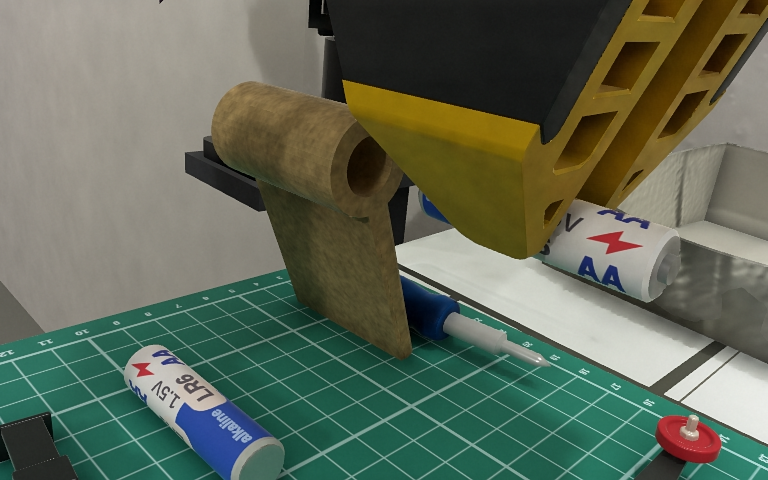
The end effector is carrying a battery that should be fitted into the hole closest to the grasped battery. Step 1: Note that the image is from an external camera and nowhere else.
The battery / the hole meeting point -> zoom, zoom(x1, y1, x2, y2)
zoom(220, 0, 670, 450)
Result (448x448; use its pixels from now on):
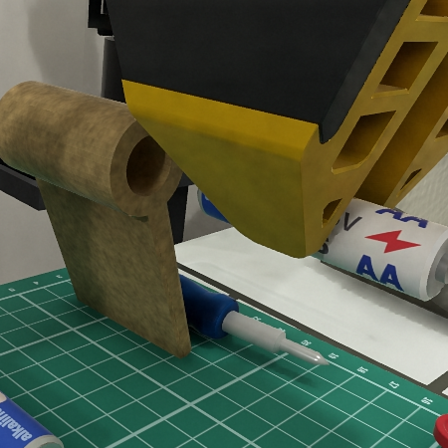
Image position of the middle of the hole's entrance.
(149, 166)
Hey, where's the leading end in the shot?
(215, 185)
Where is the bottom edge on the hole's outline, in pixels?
(139, 196)
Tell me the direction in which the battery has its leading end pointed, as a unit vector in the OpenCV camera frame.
[-0.71, -0.32, 0.63]
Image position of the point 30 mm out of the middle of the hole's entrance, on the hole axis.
(249, 199)
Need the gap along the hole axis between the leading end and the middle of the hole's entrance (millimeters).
23.3 mm
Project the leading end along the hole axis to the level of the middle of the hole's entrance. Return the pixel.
(139, 160)
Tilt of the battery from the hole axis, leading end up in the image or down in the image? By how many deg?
Up, 1 deg
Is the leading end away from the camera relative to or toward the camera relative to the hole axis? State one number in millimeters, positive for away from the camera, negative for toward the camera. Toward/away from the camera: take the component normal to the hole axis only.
-4.1
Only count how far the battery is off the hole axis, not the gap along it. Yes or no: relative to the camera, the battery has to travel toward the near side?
No
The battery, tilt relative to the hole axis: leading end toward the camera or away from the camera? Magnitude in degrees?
0 deg
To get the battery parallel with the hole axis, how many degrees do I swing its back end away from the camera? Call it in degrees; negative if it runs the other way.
0
